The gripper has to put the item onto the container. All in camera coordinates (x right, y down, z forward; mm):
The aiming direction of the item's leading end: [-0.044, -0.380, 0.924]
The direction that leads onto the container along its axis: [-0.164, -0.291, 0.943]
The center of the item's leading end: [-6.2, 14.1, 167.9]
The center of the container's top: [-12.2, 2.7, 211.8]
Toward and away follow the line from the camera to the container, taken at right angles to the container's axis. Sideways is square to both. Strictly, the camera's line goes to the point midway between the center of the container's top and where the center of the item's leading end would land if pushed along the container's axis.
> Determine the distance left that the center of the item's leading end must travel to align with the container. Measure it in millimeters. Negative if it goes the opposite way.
-0.8
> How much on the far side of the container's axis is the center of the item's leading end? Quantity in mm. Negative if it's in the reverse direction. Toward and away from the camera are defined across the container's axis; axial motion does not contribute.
-2.4
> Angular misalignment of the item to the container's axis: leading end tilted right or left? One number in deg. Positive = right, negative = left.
8
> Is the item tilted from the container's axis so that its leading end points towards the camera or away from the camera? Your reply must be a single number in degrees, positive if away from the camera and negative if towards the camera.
-3
